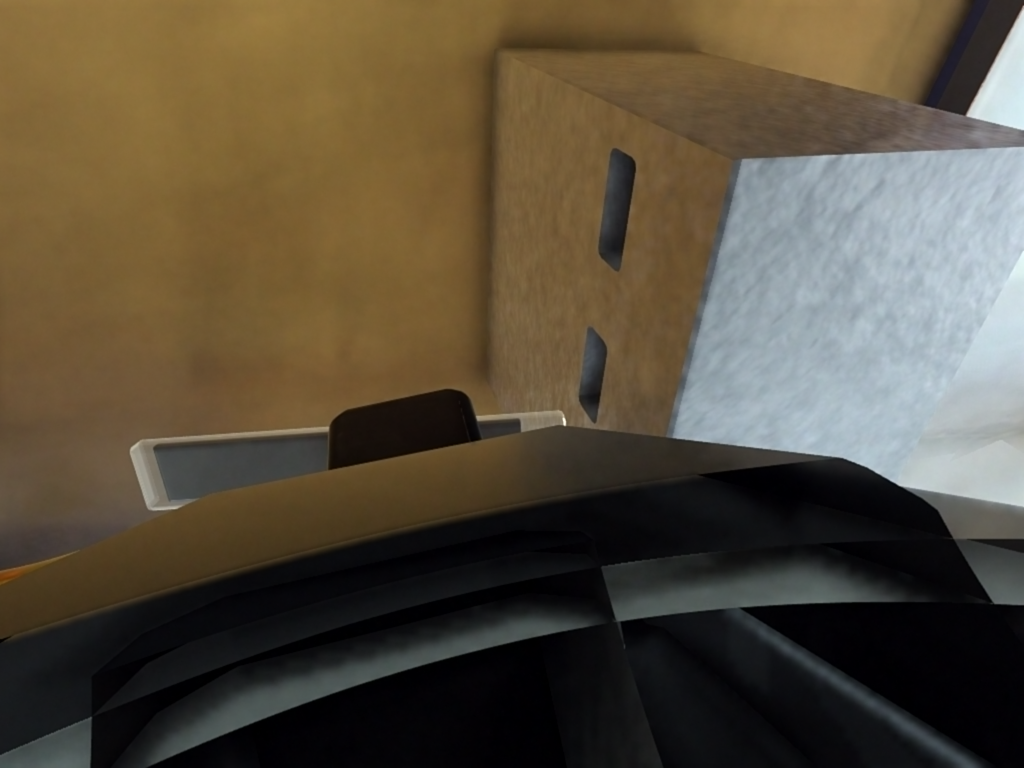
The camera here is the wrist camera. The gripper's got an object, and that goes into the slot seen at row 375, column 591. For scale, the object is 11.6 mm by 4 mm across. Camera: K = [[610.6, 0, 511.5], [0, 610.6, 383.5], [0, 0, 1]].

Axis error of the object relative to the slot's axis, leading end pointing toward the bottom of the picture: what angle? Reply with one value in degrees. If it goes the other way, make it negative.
5
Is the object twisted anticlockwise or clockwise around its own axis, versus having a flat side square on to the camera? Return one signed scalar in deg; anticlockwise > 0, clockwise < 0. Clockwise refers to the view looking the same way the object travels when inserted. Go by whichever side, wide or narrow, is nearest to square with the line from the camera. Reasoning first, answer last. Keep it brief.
Across its leading end, its midline runs from (564, 413) to (567, 477)
Square to the camera, that would run from (562, 410) to (568, 482)
So it's rolled about 26° clockwise
Final answer: -26
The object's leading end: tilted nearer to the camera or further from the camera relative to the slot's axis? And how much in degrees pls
nearer, 16°
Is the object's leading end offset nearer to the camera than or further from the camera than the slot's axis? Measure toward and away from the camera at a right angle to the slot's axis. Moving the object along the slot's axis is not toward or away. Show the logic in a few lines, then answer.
Leading end at (565, 446), slot at (591, 375)
Gap along the axis ≈ 4.0 mm
Pushed straight in, it lands at (588, 442)
Its miss has a component of 14.8 px further from the camera
Scale that way ≈ 2.42 px/mm
Offset = 14.8 / 2.42 = 6.1 mm
Final answer: further
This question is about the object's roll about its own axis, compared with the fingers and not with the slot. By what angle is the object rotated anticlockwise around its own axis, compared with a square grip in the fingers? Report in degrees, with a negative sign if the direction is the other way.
14
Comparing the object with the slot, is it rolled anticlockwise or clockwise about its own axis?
anticlockwise
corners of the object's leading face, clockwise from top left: (563, 408), (565, 417), (568, 483), (565, 471)
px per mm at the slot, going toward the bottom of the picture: 6.4
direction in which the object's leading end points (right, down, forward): [1.00, -0.07, -0.01]
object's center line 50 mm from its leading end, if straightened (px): (233, 504)
